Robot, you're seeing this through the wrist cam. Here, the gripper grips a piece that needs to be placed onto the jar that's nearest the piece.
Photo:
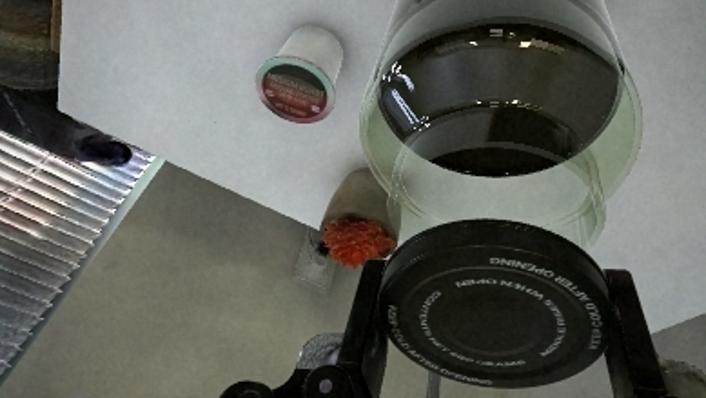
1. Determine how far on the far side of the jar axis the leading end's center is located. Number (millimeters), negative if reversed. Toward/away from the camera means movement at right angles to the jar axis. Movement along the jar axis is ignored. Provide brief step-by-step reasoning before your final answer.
Leading end at (490,299), jar at (491,219)
Gap along the axis ≈ 10.3 mm
Pushed straight on, it lands at (490,269)
Its miss has a component of 50.2 px to the far side
Scale that way ≈ 1.98 px/mm
Offset = 50.2 / 1.98 = 25.4 mm
So: +25.4
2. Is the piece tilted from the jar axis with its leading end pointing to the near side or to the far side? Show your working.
If it were straight, the piece would be seen about 60° from end-on
It's seen about 53° from end-on
Its tail end leans 60 - 53 = 7° to the near side, so its leading end points to the far side
So: Far side
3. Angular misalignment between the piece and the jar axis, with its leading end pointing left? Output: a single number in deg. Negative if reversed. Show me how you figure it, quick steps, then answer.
Leading end at (490,299)
10 mm back along its center line: (490,328)
If it were straight, that would be at (490,330)
The difference has a component of 0.4 px right
At about 3.57 px/mm, that's 0.4 / 3.57 = 0.1 mm
Its tail end leans asin(0.1 / 10) = 1° that way, so its leading end points left
So: +1
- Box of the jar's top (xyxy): [386, 140, 605, 278]
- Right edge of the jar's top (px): (606,224)
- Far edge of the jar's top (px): (490,278)
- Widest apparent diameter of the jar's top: 220 px
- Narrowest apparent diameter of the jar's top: 138 px
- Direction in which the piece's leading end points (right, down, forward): [0.16, -0.57, 0.81]
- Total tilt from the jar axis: 7°
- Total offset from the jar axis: 25.3 mm
